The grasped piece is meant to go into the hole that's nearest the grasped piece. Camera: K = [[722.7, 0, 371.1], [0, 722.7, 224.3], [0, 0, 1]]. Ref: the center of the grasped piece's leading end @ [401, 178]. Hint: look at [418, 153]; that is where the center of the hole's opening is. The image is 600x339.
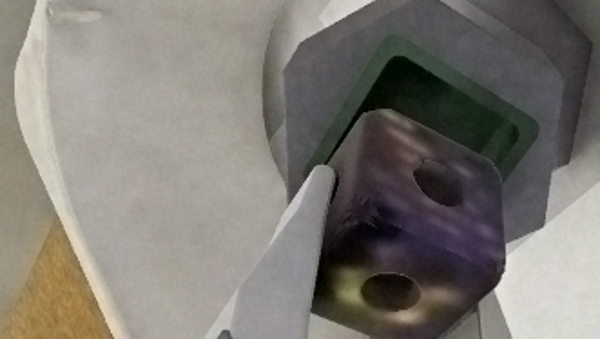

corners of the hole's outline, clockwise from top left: [394, 50], [525, 130], [440, 245], [316, 175]
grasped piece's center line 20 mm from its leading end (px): [395, 241]
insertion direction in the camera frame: [0.04, -0.44, 0.90]
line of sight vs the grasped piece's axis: 42 degrees
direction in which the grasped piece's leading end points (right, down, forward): [0.09, -0.71, 0.70]
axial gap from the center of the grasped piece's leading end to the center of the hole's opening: 17 mm
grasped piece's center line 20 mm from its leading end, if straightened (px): [400, 215]
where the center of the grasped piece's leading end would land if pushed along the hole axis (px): [401, 152]
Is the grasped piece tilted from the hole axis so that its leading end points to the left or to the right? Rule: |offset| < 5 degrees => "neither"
neither
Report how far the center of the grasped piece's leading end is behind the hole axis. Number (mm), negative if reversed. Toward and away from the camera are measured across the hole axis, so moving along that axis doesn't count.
0
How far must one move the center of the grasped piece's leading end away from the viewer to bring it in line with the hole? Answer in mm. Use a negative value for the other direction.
0
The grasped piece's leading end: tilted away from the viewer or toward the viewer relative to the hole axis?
toward
